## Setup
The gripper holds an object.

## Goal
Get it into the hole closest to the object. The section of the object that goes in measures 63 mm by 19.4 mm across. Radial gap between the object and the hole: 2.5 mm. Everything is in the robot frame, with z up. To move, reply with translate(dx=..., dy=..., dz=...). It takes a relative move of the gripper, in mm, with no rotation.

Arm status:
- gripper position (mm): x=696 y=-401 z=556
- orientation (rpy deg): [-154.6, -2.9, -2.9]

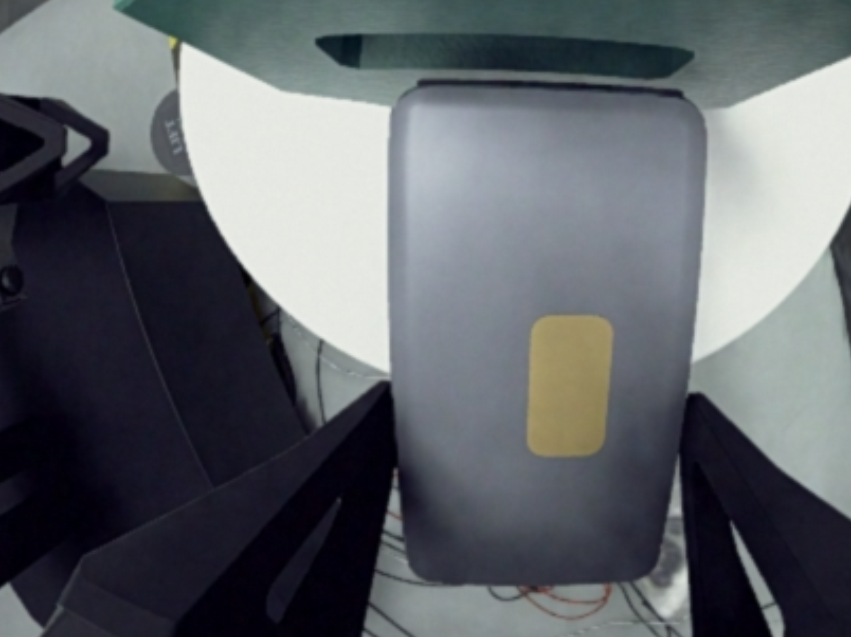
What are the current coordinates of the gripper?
x=696 y=-401 z=556

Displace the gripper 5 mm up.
translate(dx=0, dy=0, dz=5)

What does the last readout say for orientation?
[-154.6, -2.9, -2.9]
